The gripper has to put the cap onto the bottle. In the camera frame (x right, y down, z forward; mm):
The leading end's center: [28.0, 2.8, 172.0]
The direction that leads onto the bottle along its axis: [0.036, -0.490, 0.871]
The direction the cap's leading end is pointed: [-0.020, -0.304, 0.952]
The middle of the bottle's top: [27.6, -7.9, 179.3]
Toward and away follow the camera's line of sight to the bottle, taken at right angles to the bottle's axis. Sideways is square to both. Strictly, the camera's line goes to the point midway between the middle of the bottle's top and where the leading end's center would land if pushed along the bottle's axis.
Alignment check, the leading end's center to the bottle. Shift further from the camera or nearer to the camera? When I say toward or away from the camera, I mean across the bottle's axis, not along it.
nearer
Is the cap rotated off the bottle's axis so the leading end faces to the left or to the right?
left
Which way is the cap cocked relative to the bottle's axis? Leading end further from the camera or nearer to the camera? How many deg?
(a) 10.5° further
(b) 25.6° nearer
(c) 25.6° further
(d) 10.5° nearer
a
